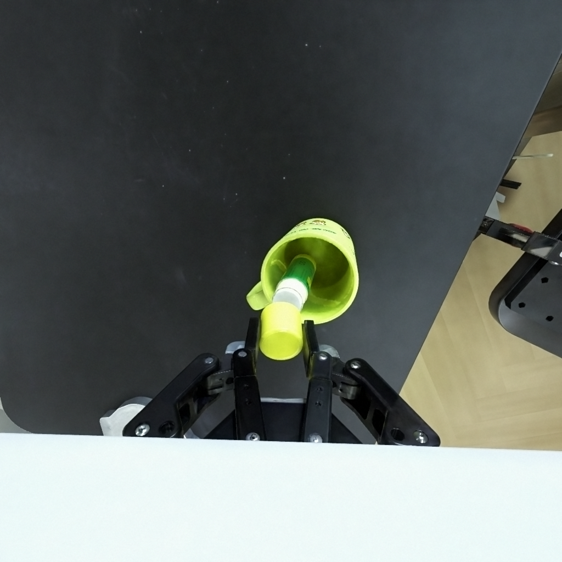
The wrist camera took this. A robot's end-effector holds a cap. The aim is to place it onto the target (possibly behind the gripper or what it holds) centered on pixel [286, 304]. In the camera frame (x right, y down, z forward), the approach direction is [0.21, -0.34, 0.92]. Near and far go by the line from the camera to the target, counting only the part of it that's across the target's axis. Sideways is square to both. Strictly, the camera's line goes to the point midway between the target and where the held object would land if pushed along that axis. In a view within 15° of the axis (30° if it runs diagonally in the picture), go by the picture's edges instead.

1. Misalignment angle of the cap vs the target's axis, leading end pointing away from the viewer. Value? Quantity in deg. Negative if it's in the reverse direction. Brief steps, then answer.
Leading end at x=280, y=317
20 mm back along its center line: x=280, y=336
If it were straight, that would be at x=274, y=330
The difference has a component of 3.2 px away from the viewer
At about 1.21 px/mm, that's 3.2 / 1.21 = 2.6 mm
Its back end leans asin(2.6 / 20) = 7° that way, so its leading end points toward the viewer
Answer: -7
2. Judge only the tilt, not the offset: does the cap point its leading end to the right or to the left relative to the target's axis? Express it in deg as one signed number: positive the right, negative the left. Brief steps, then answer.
Leading end at x=280, y=317
20 mm back along its center line: x=280, y=336
If it were straight, that would be at x=274, y=330
The difference has a component of 7.8 px to the right
At about 1.42 px/mm, that's 7.8 / 1.42 = 5.5 mm
Its back end leans asin(5.5 / 20) = 16° that way, so its leading end points to the left
Answer: -16
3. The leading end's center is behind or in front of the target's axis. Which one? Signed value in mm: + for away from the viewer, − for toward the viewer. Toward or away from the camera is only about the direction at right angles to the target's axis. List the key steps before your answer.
Leading end at x=280, y=317, target at x=286, y=304
Gap along the axis ≈ 20.1 mm
Pushed straight on, it lands at x=285, y=306
Its miss has a component of 1.9 px away from the viewer
Scale that way ≈ 1.07 px/mm
Offset = 1.9 / 1.07 = 1.8 mm
Answer: 1.8
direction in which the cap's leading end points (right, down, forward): [-0.01, -0.55, 0.84]
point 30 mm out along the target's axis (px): x=278, y=321
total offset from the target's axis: 1.8 mm
